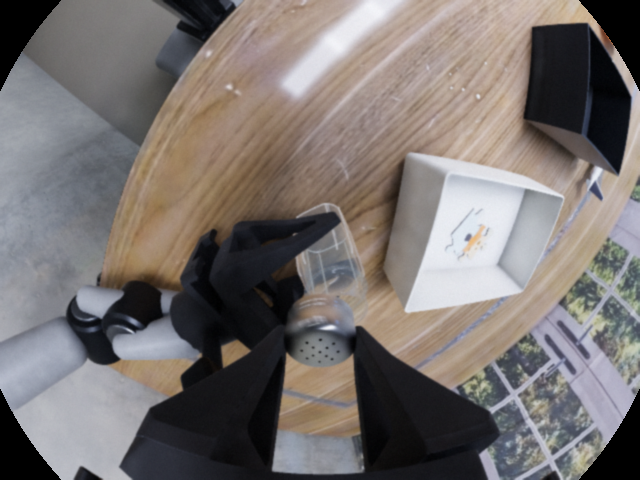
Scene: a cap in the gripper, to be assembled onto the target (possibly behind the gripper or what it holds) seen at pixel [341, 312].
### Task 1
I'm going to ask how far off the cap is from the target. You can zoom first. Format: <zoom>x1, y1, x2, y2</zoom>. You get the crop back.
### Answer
<zoom>260, 220, 430, 390</zoom>
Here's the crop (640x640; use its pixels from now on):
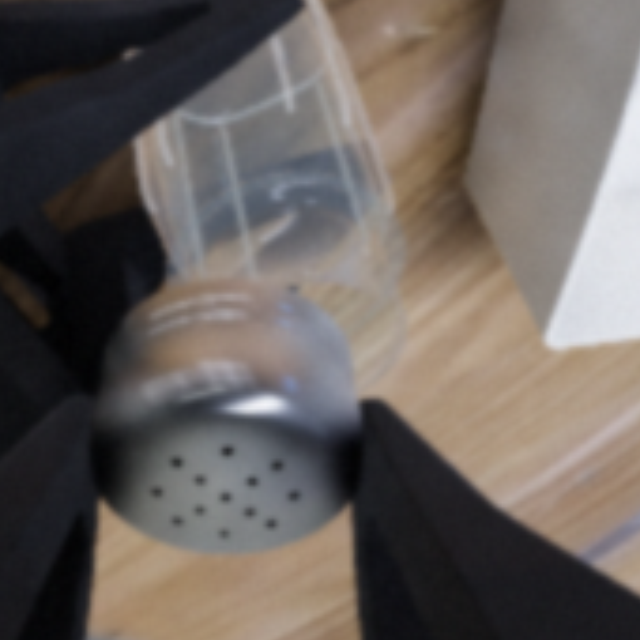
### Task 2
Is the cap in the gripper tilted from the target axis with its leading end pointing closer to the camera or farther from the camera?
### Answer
farther
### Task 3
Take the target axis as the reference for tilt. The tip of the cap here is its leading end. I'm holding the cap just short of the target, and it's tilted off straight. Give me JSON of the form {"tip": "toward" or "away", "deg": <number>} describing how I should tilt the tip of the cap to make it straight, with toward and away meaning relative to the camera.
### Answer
{"tip": "toward", "deg": 5.9}
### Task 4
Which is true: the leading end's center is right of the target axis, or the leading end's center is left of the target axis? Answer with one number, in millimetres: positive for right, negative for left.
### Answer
-11.1
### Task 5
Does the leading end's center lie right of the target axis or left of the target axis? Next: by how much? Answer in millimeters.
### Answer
left, 11.1 mm
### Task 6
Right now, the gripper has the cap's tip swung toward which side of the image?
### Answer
Right
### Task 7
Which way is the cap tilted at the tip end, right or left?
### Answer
Right
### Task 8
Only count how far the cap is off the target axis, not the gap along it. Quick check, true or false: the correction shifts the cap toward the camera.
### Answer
False
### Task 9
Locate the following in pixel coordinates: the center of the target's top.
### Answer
(305, 346)
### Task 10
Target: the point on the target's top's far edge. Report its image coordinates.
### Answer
(314, 410)
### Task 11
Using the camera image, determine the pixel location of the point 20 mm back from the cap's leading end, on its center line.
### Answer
(226, 489)
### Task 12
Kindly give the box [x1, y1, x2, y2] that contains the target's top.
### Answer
[201, 270, 408, 412]
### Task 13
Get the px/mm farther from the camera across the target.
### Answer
4.6
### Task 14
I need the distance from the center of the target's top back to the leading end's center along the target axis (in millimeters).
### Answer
5.6 mm
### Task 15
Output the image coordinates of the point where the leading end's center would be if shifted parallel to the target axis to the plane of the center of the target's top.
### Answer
(224, 344)
